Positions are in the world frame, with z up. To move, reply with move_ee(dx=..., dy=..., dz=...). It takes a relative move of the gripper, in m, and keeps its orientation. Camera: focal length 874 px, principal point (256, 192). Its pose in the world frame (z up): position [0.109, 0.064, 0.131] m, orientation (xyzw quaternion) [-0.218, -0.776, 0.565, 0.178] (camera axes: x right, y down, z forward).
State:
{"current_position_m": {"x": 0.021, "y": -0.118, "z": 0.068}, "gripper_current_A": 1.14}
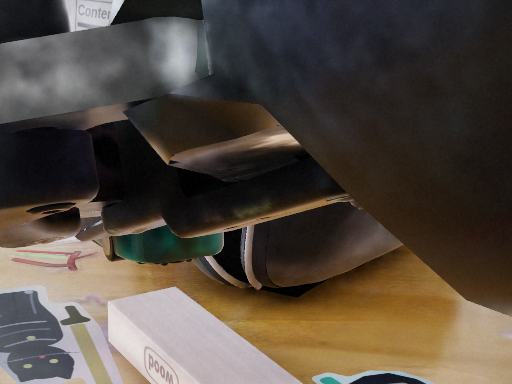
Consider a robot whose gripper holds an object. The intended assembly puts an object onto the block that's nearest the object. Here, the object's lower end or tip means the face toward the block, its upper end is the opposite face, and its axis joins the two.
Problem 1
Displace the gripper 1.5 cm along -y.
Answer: move_ee(dx=0.000, dy=-0.015, dz=0.000)

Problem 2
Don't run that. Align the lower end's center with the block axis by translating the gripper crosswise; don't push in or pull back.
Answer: move_ee(dx=-0.021, dy=-0.002, dz=0.000)
